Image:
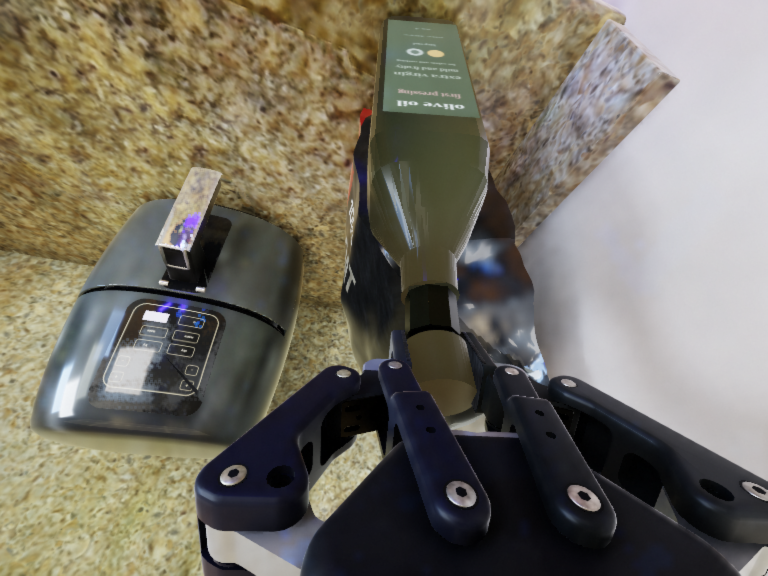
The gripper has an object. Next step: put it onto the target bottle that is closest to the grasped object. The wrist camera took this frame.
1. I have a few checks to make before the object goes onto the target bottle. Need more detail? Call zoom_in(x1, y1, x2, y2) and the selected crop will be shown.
zoom_in(380, 290, 500, 410)
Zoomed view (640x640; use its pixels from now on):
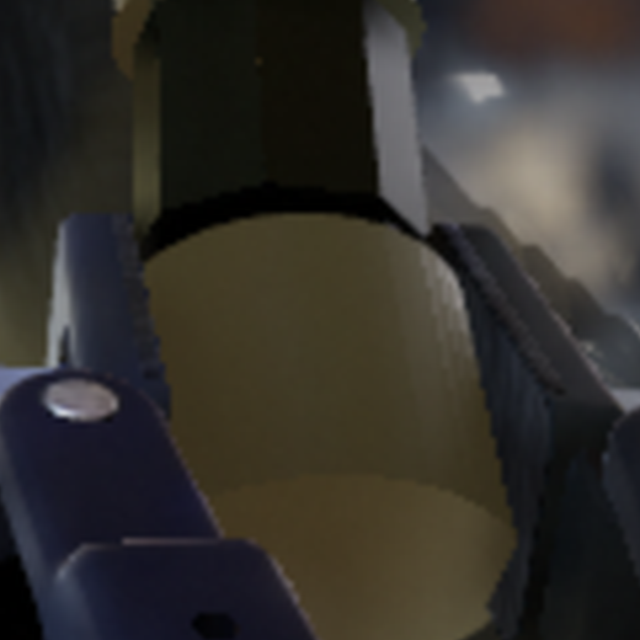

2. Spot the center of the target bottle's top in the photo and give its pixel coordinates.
[279, 251]

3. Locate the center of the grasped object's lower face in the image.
[284, 322]

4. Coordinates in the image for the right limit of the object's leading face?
[463, 308]

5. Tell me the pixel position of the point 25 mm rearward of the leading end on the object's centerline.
[317, 577]

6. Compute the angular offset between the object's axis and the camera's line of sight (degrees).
54 deg

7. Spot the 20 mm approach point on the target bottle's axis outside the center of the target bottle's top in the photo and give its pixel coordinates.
[292, 468]

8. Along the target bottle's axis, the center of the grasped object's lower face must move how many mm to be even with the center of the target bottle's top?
5.2 mm

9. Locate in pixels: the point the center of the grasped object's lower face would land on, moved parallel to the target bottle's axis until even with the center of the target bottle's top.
[281, 270]

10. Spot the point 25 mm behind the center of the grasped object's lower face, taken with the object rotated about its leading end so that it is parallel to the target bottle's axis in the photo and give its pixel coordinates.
[301, 605]

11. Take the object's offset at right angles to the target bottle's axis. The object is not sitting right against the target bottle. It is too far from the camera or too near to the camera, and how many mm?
Too far from the camera, by 4.0 mm.

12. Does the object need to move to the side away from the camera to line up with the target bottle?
No

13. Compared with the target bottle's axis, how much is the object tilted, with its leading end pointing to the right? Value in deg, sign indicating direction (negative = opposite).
-3

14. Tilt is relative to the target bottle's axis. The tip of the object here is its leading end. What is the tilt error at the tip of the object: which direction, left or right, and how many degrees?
Left, 3°

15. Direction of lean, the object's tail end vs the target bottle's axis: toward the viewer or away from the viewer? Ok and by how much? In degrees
toward, 13 deg

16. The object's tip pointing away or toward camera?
away
